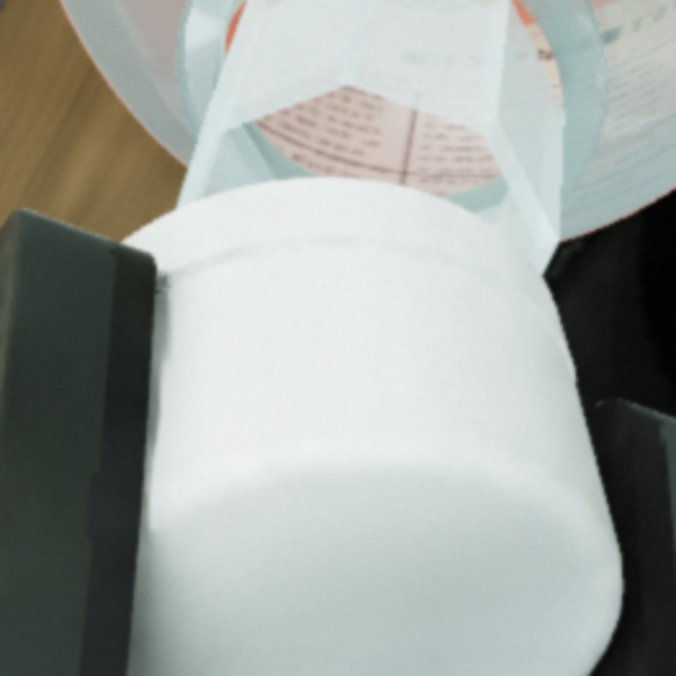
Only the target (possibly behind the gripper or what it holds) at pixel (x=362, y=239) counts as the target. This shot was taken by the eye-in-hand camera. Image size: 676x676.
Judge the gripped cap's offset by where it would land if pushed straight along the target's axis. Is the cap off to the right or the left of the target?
It's off to the left.

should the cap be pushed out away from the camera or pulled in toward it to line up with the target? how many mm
pulled in toward the camera, 1.9 mm

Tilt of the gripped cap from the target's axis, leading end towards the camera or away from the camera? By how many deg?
Towards, 3.0 deg

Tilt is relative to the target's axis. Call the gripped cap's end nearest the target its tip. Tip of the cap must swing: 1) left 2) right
2

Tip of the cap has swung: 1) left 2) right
1
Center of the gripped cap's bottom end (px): [310, 377]
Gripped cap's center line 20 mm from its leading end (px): [342, 640]
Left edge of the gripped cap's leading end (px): [44, 365]
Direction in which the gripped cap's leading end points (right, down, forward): [-0.17, -0.69, 0.70]
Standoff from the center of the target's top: 12.7 mm
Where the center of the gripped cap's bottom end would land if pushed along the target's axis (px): [336, 258]
